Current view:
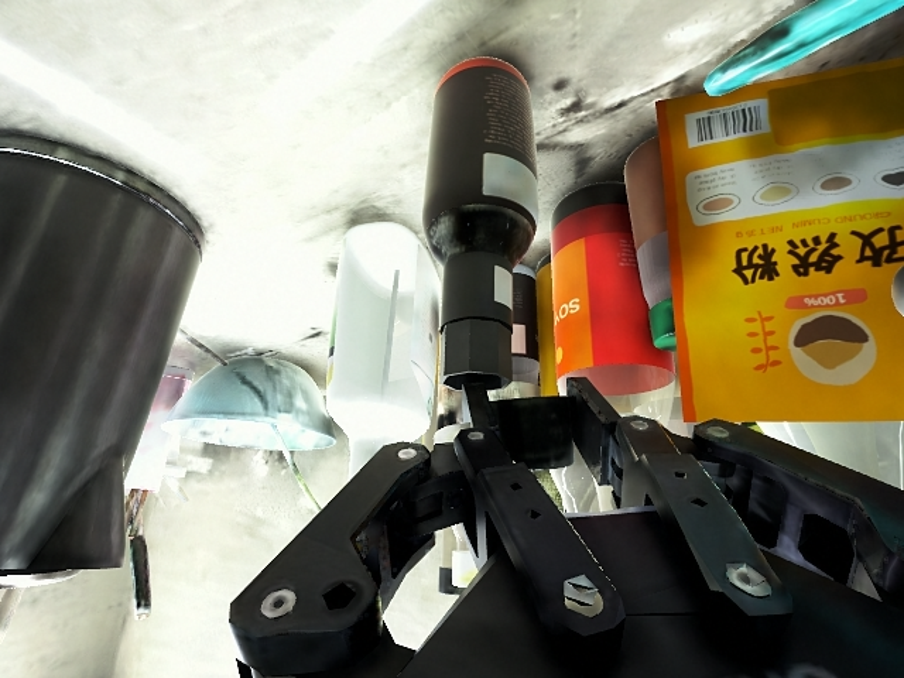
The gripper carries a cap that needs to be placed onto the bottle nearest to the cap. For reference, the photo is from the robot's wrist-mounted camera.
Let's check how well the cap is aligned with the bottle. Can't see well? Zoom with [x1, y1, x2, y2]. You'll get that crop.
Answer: [340, 240, 660, 560]
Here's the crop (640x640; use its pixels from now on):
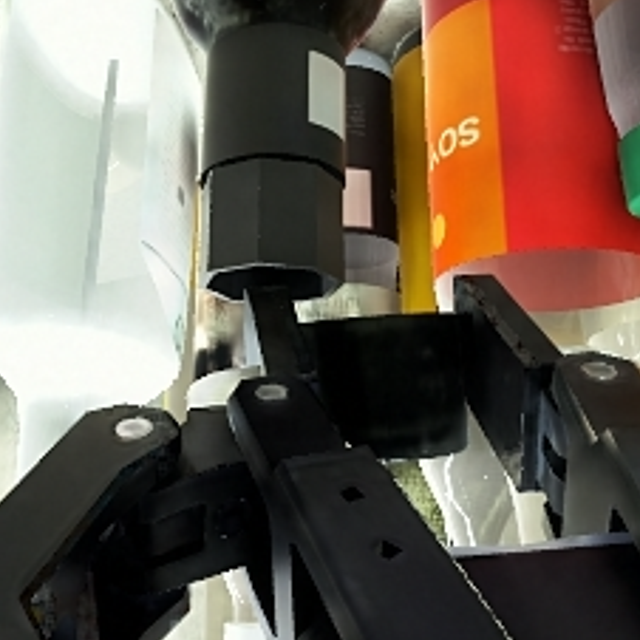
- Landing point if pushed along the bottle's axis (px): (363, 280)

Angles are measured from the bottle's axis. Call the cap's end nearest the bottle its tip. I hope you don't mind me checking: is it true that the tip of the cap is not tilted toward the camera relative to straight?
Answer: No
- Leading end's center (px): (365, 319)
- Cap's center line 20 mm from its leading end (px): (376, 430)

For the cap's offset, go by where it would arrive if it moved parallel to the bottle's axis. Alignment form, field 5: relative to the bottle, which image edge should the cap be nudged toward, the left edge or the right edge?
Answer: Left edge
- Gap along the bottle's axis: 7.6 mm
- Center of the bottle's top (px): (270, 285)

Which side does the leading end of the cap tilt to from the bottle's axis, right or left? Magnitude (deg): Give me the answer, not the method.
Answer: Left, 5°

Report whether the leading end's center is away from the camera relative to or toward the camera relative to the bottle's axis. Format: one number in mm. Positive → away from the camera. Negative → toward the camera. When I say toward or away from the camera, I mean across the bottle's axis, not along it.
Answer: -3.3

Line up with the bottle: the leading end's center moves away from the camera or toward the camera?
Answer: Away
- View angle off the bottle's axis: 73°
